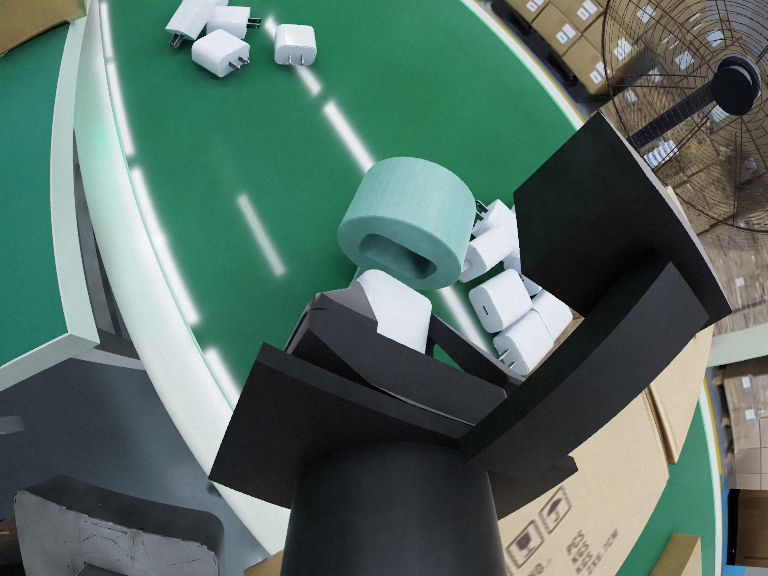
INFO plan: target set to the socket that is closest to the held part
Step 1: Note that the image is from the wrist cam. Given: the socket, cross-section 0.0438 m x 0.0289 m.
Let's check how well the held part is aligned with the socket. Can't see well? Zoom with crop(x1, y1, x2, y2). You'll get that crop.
crop(350, 210, 500, 360)
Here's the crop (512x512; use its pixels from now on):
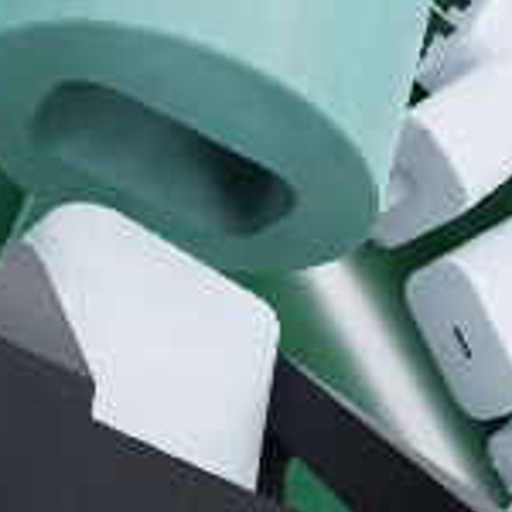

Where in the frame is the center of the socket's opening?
[160, 164]

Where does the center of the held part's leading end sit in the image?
[142, 293]

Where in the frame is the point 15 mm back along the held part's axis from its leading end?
[123, 371]

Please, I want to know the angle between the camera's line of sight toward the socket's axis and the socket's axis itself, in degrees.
62.0

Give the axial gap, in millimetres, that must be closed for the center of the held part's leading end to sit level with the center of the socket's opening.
21.5 mm

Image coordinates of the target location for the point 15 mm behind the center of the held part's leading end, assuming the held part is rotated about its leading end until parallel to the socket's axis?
[111, 380]

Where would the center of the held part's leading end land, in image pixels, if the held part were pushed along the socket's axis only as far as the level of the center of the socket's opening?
[184, 178]

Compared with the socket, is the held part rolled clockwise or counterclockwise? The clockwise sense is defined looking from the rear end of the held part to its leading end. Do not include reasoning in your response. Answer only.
clockwise

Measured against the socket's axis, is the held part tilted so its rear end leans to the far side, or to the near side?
near side

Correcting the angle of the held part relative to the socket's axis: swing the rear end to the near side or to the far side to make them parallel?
far side

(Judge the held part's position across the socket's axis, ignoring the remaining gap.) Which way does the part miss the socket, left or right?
right

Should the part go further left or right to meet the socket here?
left

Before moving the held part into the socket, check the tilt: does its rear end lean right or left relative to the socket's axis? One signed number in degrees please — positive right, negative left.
4.7

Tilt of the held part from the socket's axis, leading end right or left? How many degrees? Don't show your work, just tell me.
4.7° left

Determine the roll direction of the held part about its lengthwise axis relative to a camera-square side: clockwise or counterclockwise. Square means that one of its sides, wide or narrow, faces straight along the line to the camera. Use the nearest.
clockwise

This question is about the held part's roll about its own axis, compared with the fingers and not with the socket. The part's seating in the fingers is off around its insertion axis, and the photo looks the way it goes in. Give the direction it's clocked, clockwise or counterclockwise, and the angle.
clockwise, 5.2°

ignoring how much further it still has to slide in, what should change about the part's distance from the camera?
make it closer

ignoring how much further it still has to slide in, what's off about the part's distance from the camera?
it's too far

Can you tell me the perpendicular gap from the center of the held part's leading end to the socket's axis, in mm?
4.7
